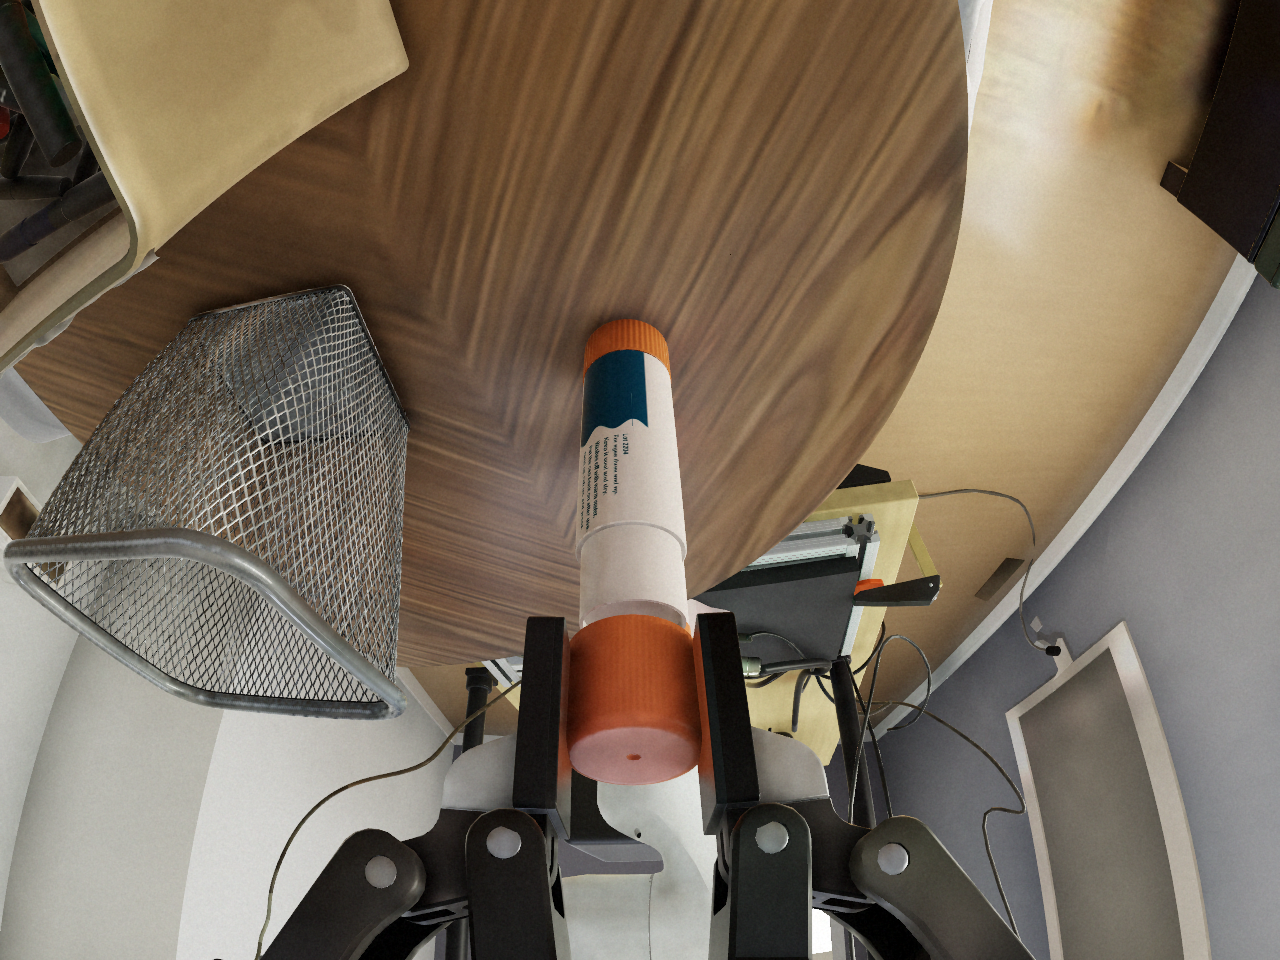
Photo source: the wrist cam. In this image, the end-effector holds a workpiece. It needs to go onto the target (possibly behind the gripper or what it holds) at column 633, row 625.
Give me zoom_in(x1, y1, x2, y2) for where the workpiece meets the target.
zoom_in(500, 540, 780, 820)
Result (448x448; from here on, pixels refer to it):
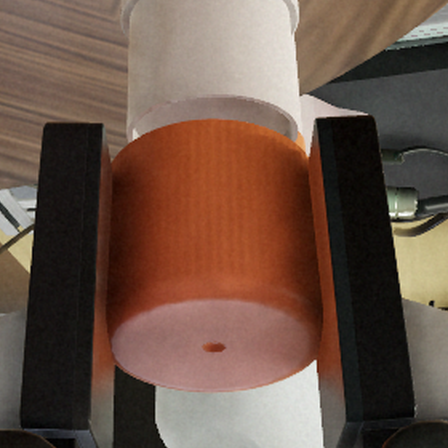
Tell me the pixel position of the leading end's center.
(211,186)
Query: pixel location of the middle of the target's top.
(212,137)
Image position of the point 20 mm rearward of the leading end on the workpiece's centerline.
(213,316)
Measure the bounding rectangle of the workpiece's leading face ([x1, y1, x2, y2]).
[106, 117, 316, 244]
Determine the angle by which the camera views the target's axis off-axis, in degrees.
63 degrees
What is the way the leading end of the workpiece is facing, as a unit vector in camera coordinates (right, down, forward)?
[-0.02, -0.58, 0.81]
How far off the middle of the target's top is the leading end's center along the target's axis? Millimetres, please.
9.0 mm
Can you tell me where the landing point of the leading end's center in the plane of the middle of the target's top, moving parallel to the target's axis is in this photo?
(210,126)
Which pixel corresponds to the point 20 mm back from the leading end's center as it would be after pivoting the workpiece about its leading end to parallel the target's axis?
(215,331)
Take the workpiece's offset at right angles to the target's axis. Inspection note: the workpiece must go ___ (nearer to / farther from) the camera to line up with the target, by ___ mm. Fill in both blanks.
Farther from, 3.3 mm
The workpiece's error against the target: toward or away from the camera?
Toward
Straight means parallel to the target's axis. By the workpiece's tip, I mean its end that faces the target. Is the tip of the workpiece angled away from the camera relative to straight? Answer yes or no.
yes
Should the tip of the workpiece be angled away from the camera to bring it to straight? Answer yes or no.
no
